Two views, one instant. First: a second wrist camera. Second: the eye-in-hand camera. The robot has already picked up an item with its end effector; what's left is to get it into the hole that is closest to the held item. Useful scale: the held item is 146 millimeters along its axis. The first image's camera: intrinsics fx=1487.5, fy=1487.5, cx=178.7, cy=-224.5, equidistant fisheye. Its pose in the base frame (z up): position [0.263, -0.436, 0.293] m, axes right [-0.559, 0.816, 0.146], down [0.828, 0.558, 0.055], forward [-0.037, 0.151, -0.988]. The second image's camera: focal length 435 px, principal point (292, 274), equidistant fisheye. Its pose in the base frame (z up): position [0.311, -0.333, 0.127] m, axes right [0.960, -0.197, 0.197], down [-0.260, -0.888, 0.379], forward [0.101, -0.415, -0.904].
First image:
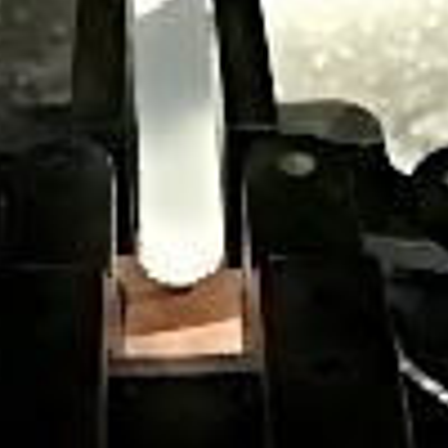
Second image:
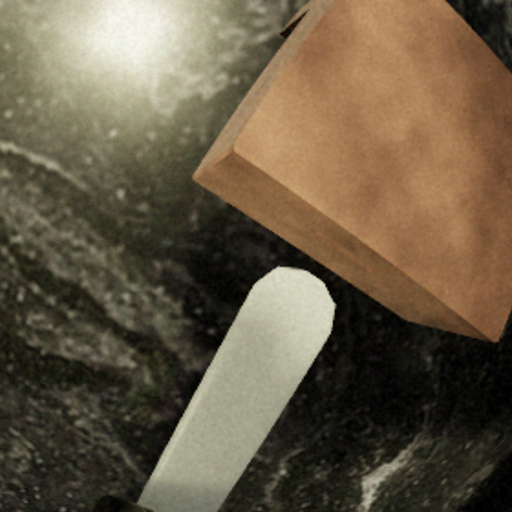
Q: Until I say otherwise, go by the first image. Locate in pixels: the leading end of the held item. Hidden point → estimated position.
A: (185, 279)
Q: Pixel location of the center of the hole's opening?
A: (151, 295)
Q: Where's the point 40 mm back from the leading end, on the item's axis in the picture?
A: (169, 80)
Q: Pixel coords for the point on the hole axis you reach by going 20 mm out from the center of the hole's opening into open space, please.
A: (141, 205)
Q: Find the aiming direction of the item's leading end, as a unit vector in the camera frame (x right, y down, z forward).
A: [0.06, 0.90, 0.42]
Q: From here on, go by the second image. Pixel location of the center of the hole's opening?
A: (347, 254)
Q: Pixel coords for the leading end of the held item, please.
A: (312, 275)
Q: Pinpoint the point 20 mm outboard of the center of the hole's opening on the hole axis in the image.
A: (283, 374)
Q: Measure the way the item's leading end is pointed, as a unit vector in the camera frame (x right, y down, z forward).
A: [0.48, -0.87, 0.14]
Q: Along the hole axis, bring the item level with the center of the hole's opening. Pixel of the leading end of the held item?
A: (334, 234)
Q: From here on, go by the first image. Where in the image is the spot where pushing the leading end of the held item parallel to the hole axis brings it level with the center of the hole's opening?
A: (188, 307)
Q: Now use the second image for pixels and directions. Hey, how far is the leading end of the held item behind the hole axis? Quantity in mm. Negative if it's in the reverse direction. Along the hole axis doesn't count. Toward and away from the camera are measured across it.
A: -6.0
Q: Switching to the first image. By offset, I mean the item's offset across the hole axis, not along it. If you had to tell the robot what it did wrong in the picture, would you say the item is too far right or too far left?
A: I'd say it's too far right.
